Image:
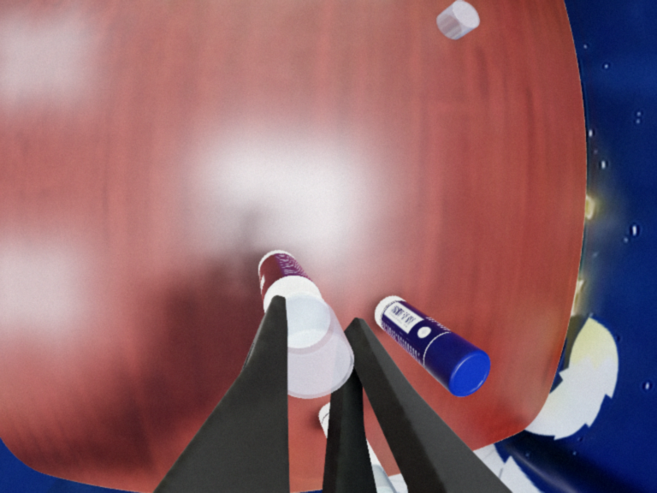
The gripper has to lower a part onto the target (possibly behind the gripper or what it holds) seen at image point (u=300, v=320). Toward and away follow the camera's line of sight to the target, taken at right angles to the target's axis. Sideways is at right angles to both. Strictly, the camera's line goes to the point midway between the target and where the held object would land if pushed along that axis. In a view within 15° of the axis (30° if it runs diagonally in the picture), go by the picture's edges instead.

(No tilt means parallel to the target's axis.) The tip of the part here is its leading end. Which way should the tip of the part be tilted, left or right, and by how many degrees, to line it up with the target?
Left, 5 degrees
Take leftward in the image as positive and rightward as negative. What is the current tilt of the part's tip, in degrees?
-5°
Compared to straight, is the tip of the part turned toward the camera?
Yes
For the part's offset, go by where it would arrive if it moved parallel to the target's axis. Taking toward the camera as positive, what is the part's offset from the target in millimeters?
-1.6 mm
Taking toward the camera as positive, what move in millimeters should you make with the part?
1.6 mm
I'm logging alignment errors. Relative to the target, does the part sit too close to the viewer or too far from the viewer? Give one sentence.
It sits too far from the viewer.
